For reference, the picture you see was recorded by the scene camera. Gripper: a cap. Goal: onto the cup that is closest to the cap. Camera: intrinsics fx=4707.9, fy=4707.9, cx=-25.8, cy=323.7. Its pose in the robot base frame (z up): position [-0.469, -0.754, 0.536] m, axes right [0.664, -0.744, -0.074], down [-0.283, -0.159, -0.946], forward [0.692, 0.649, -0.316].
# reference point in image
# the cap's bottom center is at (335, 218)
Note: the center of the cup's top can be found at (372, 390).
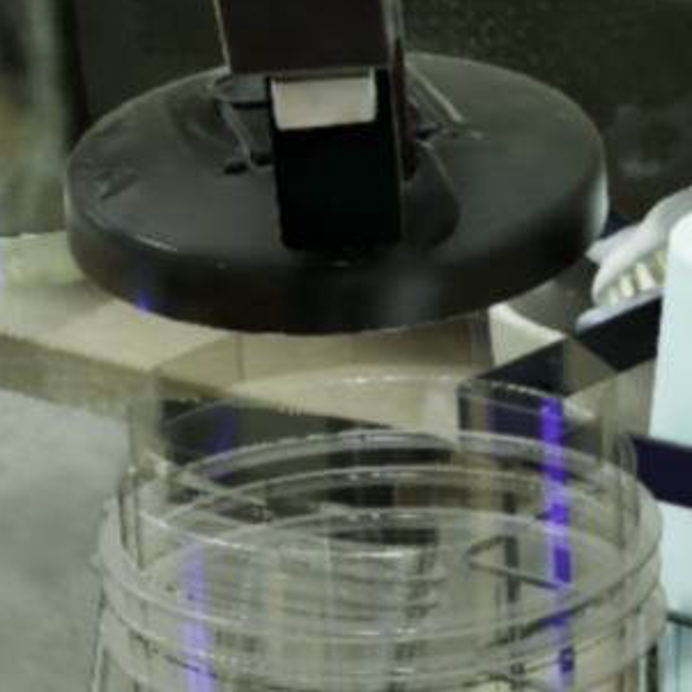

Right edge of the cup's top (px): (617, 377)
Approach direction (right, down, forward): [0.07, 0.95, 0.32]
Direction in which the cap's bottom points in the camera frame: [0.09, 0.90, 0.43]
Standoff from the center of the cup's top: 31.3 mm
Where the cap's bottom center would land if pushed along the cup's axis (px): (343, 381)

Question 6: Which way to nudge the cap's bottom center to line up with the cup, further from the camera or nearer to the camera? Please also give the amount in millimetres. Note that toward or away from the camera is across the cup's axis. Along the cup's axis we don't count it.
Nearer, 5.3 mm

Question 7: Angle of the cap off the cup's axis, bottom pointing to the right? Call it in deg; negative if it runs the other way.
0

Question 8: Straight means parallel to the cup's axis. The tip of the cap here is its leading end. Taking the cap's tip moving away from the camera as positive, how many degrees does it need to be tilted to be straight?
-7°

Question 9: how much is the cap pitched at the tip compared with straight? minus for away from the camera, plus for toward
-7°

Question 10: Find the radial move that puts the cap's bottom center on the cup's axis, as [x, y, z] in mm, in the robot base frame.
[-1.0, -7.2, 0.0]

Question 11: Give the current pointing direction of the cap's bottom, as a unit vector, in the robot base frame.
[0.10, 0.07, -0.99]

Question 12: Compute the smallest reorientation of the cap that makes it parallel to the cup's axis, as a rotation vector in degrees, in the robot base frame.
[-4, 6, 0]

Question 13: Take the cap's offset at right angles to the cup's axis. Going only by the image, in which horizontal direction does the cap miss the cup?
Leftward

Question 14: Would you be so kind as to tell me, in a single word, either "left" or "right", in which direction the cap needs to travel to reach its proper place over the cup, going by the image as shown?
right
